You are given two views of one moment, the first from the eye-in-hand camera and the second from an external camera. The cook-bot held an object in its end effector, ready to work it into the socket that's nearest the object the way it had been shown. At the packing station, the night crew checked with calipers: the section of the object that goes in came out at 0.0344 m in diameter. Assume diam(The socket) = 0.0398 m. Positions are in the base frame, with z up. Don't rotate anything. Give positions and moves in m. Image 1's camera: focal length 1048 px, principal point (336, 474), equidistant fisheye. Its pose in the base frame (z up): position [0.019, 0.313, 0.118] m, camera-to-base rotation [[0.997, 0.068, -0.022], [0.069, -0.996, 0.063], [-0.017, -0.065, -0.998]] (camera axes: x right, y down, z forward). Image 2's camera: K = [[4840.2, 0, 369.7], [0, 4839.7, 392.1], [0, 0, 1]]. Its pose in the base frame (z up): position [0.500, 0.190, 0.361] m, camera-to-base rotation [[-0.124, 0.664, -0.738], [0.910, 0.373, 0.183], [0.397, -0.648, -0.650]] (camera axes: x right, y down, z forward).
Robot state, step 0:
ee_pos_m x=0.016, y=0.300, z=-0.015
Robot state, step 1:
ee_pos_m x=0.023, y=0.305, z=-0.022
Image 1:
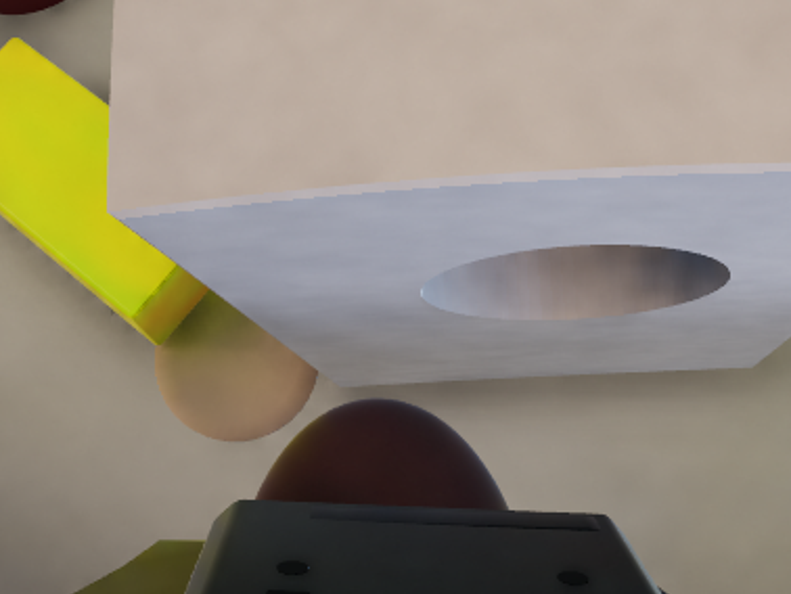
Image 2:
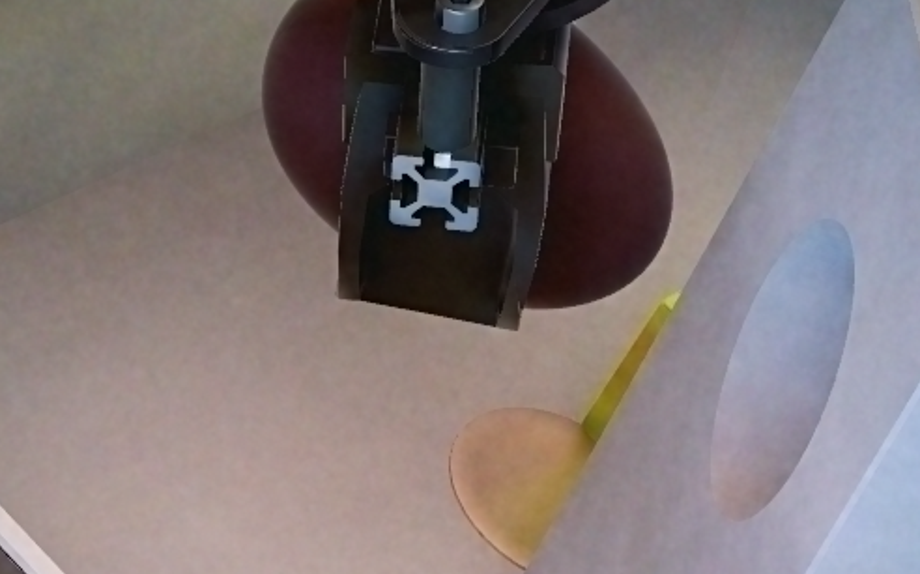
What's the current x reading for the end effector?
0.023 m

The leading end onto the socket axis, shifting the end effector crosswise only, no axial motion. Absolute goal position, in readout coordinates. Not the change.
x=0.049, y=0.308, z=-0.012

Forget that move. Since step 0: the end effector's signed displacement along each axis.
x=0.007, y=0.005, z=-0.007
